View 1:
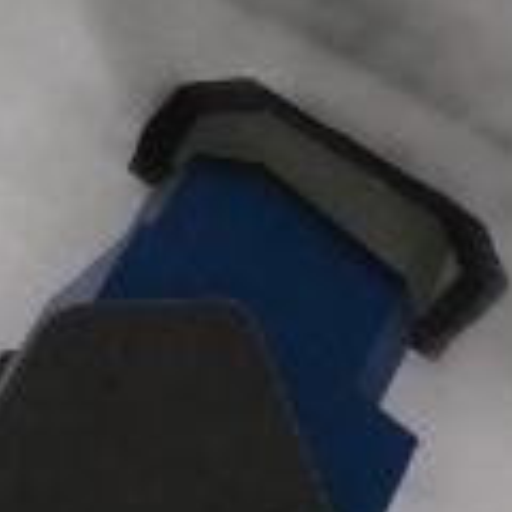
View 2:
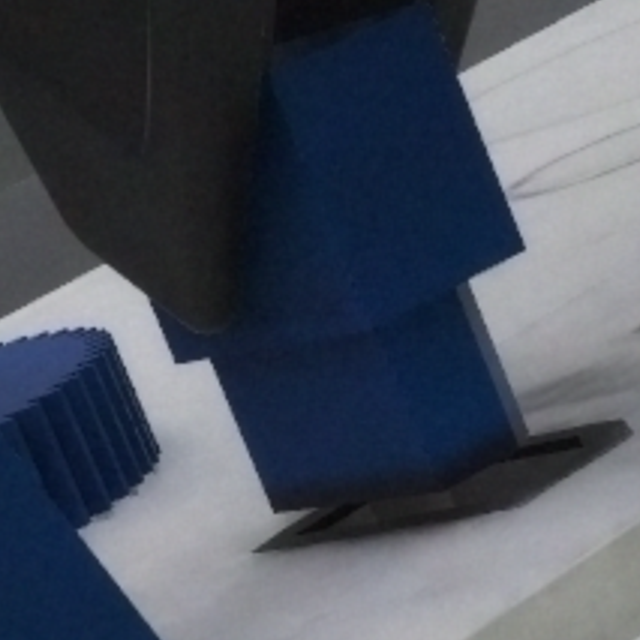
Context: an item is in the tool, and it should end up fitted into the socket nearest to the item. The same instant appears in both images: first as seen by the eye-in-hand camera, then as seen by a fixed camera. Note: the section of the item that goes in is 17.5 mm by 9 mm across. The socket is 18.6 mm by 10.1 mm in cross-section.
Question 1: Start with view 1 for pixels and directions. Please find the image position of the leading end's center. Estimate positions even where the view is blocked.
(295, 251)

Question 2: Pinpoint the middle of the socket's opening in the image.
(321, 209)

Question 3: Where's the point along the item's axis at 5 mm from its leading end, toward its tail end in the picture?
(264, 308)

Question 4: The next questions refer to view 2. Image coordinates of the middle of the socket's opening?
(453, 482)

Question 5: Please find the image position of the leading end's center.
(414, 471)

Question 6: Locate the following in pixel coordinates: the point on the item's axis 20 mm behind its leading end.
(281, 145)

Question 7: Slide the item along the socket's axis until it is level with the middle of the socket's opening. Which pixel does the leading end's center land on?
(426, 500)

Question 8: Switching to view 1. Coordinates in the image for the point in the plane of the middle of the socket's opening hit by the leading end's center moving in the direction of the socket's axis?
(306, 231)

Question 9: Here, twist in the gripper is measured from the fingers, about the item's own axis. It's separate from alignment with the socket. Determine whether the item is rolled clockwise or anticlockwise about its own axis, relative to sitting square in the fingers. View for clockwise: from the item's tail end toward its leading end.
Clockwise

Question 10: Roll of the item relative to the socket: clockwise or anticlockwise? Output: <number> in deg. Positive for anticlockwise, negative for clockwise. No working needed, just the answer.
-10

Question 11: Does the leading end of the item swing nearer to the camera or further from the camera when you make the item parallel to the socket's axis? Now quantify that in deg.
Nearer, 1 deg

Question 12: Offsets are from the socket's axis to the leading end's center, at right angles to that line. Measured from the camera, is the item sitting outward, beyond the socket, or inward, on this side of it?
Outward

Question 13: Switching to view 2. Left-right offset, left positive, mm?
1.8 mm
